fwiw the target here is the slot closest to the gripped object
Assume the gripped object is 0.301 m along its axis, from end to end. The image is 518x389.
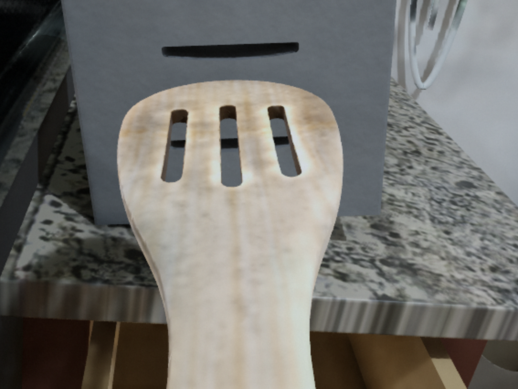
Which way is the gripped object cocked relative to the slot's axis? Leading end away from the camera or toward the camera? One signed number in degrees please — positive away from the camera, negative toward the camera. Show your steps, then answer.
If it were straight, the gripped object would be seen about 20° from end-on
It's seen about 19° from end-on
Its tail end leans 20 - 19 = 1° toward the camera, so its leading end points away from the camera
Final answer: +1
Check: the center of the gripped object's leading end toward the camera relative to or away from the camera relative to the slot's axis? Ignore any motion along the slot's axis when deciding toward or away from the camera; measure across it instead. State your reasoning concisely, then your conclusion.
Leading end at (226, 84), slot at (230, 52)
Gap along the axis ≈ 57.6 mm
Pushed straight in, it lands at (226, 37)
Its miss has a component of 15.1 px toward the camera
Scale that way ≈ 2.33 px/mm
Offset = 15.1 / 2.33 = 6.5 mm
Final answer: Toward
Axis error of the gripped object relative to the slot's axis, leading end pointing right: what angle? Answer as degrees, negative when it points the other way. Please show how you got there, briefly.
Leading end at (226, 84)
50 mm back along its center line: (229, 149)
If it were straight, that would be at (226, 153)
The difference has a component of 2.8 px right
At about 4.01 px/mm, that's 2.8 / 4.01 = 0.7 mm
Its tail end leans asin(0.7 / 50) = 1° that way, so its leading end points left
Final answer: -1
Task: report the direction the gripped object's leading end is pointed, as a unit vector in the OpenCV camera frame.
[-0.03, -0.38, 0.92]
